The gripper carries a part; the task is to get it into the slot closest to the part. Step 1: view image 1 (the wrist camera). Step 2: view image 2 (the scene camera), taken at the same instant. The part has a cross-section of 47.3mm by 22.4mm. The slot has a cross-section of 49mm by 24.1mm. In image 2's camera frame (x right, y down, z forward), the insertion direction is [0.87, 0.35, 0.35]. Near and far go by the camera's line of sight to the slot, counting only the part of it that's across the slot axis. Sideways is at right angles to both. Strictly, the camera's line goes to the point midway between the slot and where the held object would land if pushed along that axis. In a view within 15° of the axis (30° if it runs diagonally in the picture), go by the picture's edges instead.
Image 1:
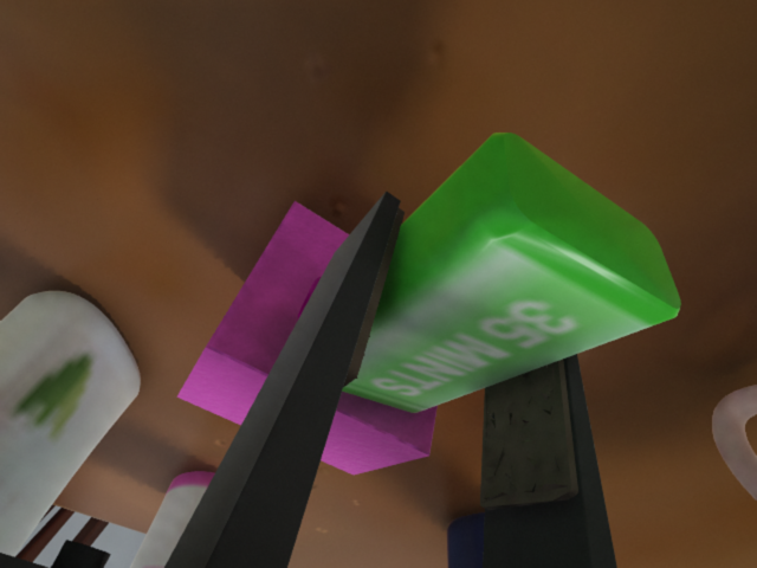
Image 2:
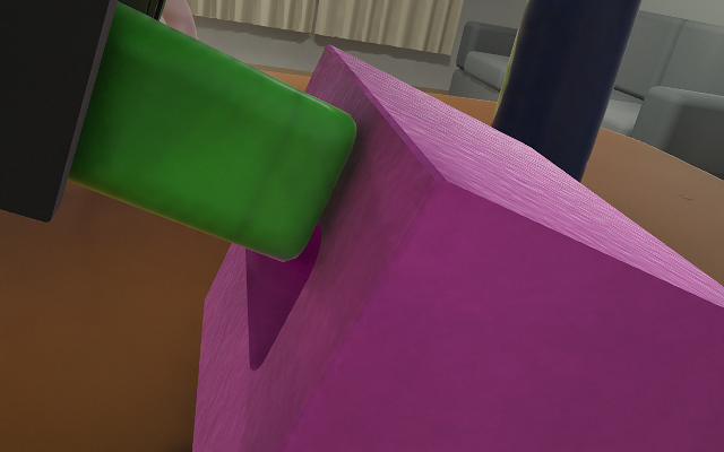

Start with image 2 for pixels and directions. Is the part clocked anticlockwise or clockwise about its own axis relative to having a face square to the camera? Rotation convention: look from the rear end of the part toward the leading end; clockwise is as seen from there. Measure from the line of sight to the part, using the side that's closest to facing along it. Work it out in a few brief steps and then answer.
Across its leading end, its midline runs from [275, 226] to [331, 105]
Square to the camera, that would run from [276, 228] to [329, 105]
So it's rolled about 6° clockwise
=> Clockwise

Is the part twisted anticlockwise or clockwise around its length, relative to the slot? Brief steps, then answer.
Across its leading end, its midline runs from [275, 226] to [331, 105]
Matched to the slot, that would run from [274, 223] to [333, 107]
So it's rolled about 10° anticlockwise
=> Anticlockwise

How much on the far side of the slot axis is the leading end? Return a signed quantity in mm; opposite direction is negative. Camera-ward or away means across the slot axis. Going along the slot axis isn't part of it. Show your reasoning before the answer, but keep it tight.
Image 2: leading end at [302, 167], slot at [275, 238]
Image 1: leading end at [364, 365], slot at [367, 331]
Let g be the gap along the axis, d the offset away from image 2's camera, and s the offset downward in image 2
s ≈ -12.9 mm
In image 2 it looks 0.0 mm out along the axis: 0.97 g + 0.23 d + 0.01 s = 0.0
In image 1 it looks 8.3 mm across the axis (down is positive): 0.66 d - 0.75 s = 8.3
Solving: g = 0.6 mm, d = -2.1 mm
=> -2.1

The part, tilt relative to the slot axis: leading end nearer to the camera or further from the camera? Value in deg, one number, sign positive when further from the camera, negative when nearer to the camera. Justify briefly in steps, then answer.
If it were straight, the part would be seen about 77° from end-on
It's seen about 77° from end-on
Its rear end leans 77 - 77 = 0°
=> 0

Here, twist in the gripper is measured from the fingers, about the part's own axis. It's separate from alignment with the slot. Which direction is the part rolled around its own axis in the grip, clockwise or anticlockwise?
Anticlockwise

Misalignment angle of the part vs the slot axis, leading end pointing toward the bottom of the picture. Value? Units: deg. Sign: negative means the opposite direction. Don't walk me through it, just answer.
1

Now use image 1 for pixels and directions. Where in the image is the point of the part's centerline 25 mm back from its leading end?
[407, 339]

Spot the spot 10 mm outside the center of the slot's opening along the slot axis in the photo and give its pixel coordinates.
[381, 320]

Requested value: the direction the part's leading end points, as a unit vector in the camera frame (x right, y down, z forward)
[-0.52, 0.45, 0.73]

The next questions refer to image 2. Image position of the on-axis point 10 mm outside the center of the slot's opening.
[219, 217]

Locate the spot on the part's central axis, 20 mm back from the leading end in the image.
[187, 116]

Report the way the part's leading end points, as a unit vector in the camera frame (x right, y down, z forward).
[0.87, 0.36, 0.34]

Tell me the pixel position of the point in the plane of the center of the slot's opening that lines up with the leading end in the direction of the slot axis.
[306, 168]

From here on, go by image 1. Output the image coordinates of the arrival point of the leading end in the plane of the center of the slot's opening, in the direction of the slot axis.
[363, 366]
